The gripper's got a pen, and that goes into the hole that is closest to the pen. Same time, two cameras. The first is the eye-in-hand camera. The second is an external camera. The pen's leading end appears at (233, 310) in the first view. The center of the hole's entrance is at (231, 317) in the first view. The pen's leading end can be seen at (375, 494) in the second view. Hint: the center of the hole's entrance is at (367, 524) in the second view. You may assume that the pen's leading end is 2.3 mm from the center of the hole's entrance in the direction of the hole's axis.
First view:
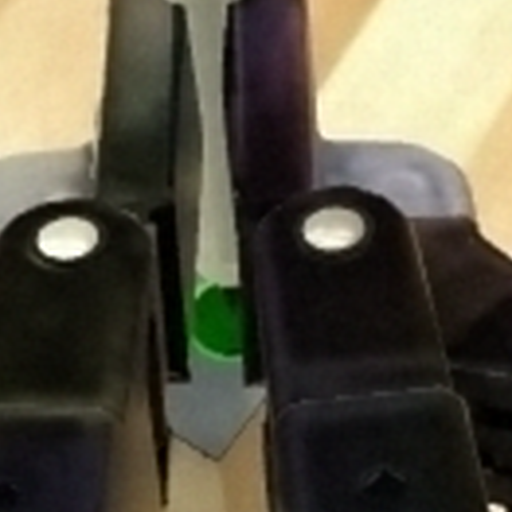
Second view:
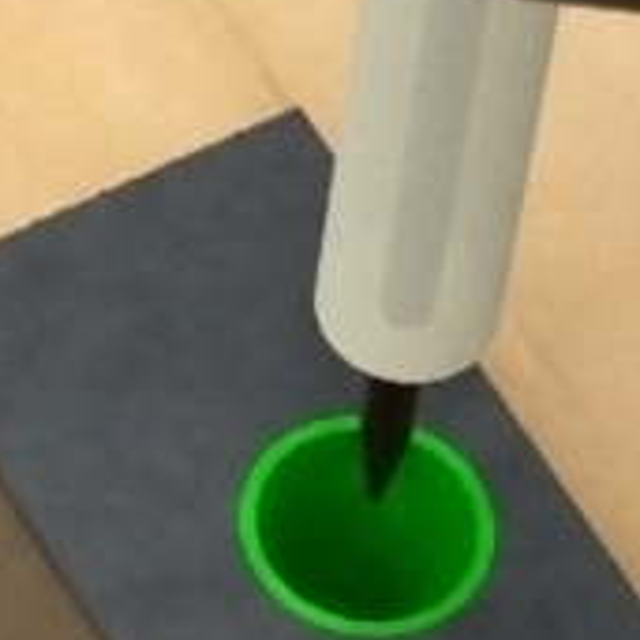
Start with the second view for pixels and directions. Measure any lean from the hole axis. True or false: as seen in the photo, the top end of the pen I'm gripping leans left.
True
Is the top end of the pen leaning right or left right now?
Left
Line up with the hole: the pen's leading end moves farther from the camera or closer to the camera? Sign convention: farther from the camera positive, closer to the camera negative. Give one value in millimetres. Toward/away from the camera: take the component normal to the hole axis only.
0
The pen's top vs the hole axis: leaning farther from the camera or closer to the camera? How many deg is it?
Farther, 0.7°
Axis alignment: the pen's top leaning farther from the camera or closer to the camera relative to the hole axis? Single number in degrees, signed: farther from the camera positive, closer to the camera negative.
0.7
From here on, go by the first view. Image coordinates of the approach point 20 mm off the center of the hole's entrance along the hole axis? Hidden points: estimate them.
(224, 255)
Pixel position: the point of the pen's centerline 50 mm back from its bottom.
(215, 108)
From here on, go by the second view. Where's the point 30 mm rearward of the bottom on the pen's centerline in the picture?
(437, 125)
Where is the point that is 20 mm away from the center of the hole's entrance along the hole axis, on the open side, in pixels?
(427, 298)
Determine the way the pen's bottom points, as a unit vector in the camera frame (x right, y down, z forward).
[-0.02, 0.52, 0.85]
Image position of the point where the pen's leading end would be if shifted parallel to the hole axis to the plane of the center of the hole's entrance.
(369, 519)
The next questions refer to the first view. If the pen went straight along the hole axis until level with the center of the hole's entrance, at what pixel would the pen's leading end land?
(234, 317)
